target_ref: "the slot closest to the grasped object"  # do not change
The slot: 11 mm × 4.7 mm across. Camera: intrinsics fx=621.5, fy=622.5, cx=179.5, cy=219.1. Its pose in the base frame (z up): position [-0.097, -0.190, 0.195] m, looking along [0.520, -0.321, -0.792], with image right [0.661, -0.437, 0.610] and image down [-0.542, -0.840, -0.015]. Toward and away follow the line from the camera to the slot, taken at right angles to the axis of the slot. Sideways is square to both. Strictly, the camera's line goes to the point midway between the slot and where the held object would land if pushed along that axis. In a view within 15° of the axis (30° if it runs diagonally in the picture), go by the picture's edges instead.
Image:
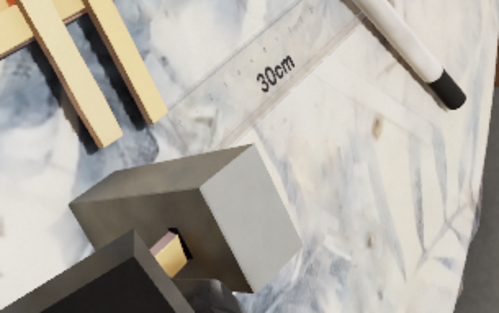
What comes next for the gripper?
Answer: Tilt the grasped object's rear end 4° toward the top of the picture and 8° toward the viewer, pivoting on its leading end. Turn it 17° anticlockwise, as seen from its rear end. Then slide it straight in.

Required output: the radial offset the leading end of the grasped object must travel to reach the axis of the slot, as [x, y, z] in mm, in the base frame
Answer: [0.0, 0.3, -0.3]

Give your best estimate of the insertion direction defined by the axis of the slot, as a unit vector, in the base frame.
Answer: [1.00, 0.00, 0.00]

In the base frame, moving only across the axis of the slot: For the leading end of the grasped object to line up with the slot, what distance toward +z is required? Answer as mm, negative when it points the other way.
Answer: 0

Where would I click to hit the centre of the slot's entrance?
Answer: (180, 243)

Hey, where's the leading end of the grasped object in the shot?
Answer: (180, 246)

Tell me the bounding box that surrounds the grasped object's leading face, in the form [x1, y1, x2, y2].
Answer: [169, 231, 190, 260]

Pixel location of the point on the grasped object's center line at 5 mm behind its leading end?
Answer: (168, 257)

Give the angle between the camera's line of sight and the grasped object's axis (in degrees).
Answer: 68

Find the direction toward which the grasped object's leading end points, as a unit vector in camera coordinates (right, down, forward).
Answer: [0.67, -0.63, 0.40]

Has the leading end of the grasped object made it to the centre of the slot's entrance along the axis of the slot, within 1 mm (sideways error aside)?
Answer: yes

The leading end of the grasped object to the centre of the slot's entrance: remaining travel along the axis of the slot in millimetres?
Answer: 1 mm
